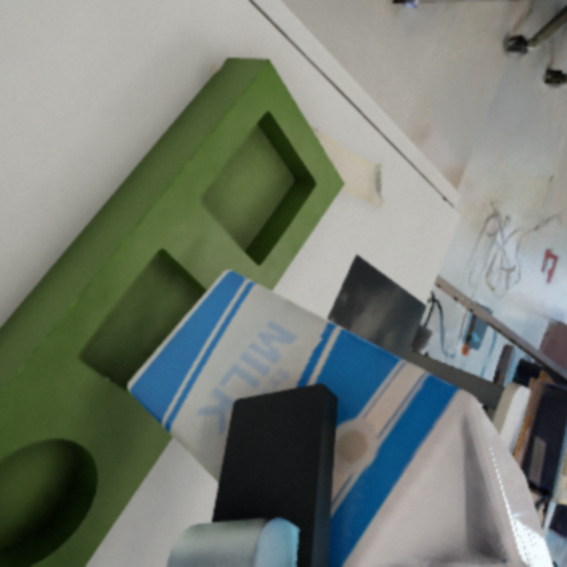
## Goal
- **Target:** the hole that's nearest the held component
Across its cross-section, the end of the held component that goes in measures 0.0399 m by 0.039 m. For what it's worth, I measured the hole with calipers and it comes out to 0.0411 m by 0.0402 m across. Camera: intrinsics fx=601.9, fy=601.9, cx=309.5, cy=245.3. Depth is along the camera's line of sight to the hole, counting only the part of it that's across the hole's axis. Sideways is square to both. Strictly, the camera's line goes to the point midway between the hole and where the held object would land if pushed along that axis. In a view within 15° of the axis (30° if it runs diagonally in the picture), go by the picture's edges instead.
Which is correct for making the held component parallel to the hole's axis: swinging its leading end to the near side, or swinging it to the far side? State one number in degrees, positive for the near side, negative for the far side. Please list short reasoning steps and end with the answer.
Leading end at (217, 360)
50 mm back along its center line: (340, 451)
If it were straight, that would be at (359, 437)
The difference has a component of 9.5 px to the near side
At about 2.33 px/mm, that's 9.5 / 2.33 = 4.1 mm
Its back end leans asin(4.1 / 50) = 5° that way, so its leading end points to the far side
Answer: +5

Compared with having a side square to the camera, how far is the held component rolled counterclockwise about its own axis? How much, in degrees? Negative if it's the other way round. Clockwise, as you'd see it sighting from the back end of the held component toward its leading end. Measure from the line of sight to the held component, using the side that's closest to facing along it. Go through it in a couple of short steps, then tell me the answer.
Across its leading end, its midline runs from (169, 418) to (261, 305)
Square to the camera, that would run from (172, 420) to (259, 303)
So it's rolled about 4° clockwise
Answer: -4

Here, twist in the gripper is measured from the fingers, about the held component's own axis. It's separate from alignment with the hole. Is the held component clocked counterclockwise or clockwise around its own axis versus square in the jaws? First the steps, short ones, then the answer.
Across its leading end, its midline runs from (169, 418) to (261, 305)
Square in the fingers, that would run from (170, 419) to (260, 304)
So it's rolled about 2° clockwise
Answer: clockwise

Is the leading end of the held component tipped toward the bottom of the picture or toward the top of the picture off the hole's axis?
up

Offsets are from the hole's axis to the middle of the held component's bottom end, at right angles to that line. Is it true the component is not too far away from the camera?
Yes

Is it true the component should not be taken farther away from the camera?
No

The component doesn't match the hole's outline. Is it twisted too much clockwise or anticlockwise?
clockwise

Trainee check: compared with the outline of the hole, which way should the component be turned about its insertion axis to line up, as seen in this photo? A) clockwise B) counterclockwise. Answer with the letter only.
B
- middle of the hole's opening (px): (159, 332)
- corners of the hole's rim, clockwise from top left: (160, 245), (229, 311), (158, 412), (73, 358)
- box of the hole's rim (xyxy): [73, 245, 229, 412]
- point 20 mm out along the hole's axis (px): (197, 353)
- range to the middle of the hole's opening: 20.1 cm
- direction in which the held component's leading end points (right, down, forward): [-0.64, -0.25, 0.72]
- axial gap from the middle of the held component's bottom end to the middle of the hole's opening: 35.2 mm
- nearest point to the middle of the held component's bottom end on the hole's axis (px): (230, 371)
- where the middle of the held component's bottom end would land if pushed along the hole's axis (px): (146, 321)
